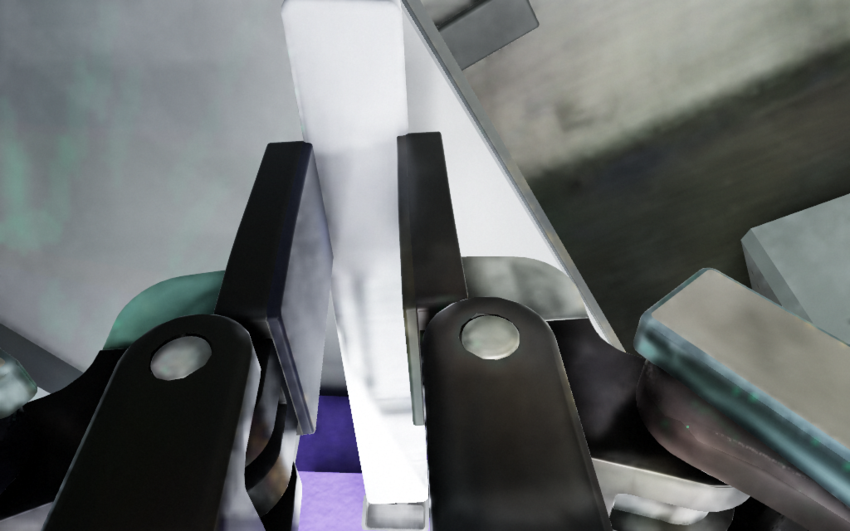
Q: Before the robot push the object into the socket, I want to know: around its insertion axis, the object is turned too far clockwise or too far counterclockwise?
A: Too far counterclockwise

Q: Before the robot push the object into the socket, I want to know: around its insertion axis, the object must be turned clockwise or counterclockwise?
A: Clockwise

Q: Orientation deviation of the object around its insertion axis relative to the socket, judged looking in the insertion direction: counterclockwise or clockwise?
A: counterclockwise

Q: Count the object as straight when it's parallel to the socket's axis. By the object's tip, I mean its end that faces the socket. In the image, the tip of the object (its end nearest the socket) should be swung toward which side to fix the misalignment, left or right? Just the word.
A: left

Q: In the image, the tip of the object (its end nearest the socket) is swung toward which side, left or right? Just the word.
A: right

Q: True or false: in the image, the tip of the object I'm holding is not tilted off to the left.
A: True

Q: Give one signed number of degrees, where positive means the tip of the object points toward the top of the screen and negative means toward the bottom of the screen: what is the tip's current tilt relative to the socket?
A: -16.7

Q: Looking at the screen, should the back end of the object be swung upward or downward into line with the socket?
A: downward

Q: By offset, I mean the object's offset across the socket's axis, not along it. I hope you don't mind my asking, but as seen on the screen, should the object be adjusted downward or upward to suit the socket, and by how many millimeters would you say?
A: Downward, 2.2 mm

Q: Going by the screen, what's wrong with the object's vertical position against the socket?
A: It's high

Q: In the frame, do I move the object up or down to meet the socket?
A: down
